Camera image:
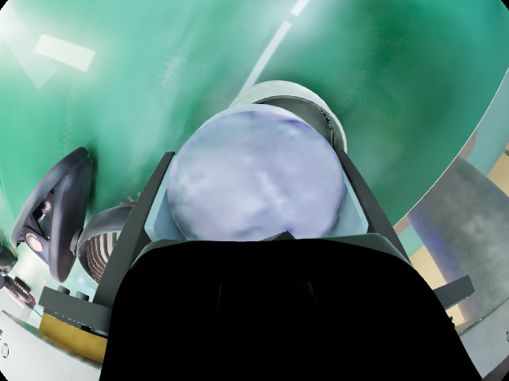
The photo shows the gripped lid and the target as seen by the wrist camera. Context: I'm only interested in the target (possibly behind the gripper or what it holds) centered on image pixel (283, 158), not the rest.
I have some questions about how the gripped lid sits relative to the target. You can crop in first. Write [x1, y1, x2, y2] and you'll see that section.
[130, 40, 400, 310]
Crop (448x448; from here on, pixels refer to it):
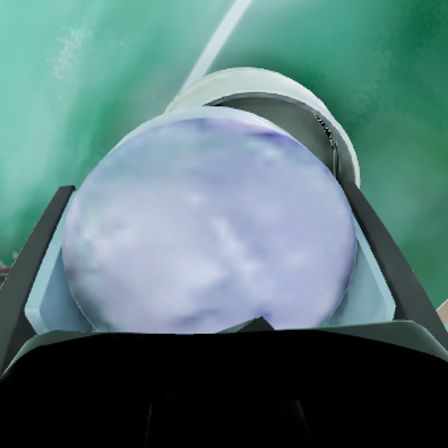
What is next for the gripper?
Swing the gripped lid's rear end 2 degrees left and 4 degrees to the far side, pivoting on its leading end. Move the gripped lid 12.9 mm right and 4.2 mm to the near side. Then push it straight on.
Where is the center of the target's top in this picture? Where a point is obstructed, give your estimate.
(255, 197)
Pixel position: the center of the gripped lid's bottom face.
(208, 232)
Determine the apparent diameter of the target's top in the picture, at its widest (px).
217
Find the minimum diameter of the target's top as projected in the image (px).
195
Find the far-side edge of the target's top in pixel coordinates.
(261, 283)
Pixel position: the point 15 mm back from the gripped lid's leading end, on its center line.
(210, 263)
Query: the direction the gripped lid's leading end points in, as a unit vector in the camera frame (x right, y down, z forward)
[-0.02, -0.49, 0.87]
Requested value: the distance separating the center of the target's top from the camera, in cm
9.4 cm
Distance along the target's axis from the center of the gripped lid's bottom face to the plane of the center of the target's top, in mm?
7.8 mm
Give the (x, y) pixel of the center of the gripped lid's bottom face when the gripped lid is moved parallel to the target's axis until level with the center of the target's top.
(208, 216)
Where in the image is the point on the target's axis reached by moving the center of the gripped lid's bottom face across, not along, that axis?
(258, 211)
